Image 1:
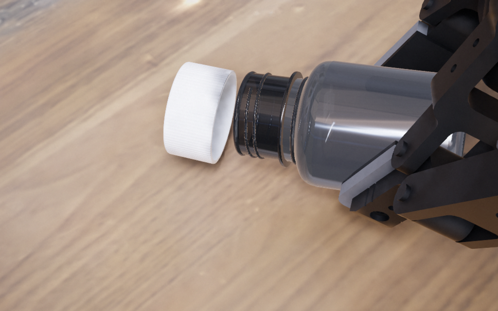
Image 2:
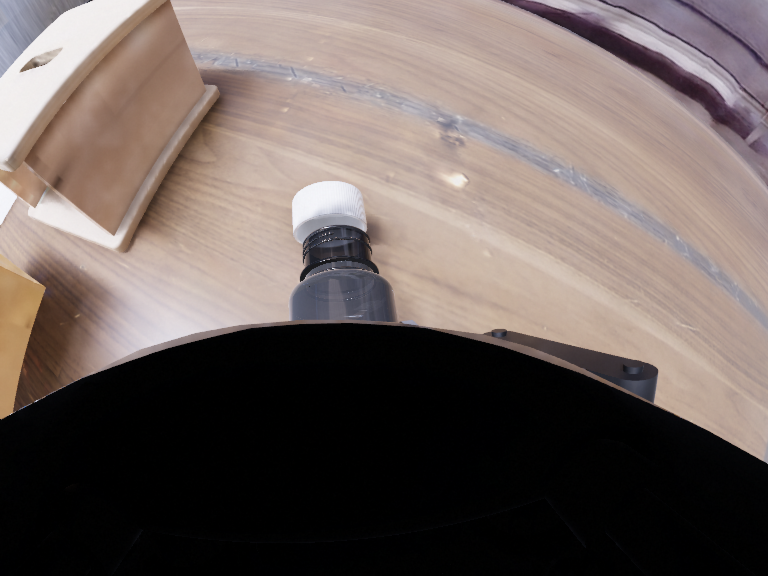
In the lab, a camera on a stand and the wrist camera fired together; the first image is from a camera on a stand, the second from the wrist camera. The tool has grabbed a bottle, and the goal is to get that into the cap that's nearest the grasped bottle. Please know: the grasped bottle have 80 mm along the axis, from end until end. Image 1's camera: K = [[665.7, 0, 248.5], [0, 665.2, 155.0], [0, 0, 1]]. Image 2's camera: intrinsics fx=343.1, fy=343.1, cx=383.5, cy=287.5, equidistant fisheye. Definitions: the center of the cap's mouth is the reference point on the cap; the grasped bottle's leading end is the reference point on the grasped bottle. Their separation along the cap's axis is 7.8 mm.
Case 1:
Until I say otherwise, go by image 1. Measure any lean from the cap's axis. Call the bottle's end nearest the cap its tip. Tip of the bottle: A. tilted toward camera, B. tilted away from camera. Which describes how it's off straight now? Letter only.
B

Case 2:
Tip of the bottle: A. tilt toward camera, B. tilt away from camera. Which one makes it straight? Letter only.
A

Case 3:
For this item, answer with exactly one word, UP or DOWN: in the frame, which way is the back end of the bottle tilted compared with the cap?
UP

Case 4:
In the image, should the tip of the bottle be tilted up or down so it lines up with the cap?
up

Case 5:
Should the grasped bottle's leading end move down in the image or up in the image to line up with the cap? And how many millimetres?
down, 3 mm

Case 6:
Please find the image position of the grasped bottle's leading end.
(245, 113)

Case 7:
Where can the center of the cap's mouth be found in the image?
(224, 117)

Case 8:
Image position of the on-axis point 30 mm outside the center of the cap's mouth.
(300, 133)

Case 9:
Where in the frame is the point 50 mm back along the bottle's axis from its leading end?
(376, 130)

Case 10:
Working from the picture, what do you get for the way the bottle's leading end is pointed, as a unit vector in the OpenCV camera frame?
[-0.95, -0.14, 0.27]

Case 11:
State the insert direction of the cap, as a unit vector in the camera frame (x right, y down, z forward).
[-0.97, -0.21, 0.14]

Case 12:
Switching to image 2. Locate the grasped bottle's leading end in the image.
(336, 244)

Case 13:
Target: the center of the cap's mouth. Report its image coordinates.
(330, 232)

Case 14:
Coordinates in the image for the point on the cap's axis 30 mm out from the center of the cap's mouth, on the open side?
(336, 289)

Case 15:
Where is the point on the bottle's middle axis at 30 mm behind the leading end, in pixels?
(341, 301)

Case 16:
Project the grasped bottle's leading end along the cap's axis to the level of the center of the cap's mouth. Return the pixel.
(335, 229)

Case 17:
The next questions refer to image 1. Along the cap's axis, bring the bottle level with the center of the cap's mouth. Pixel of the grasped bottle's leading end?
(225, 109)

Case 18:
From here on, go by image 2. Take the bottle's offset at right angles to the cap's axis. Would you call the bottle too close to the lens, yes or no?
Yes

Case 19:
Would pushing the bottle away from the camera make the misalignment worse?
No
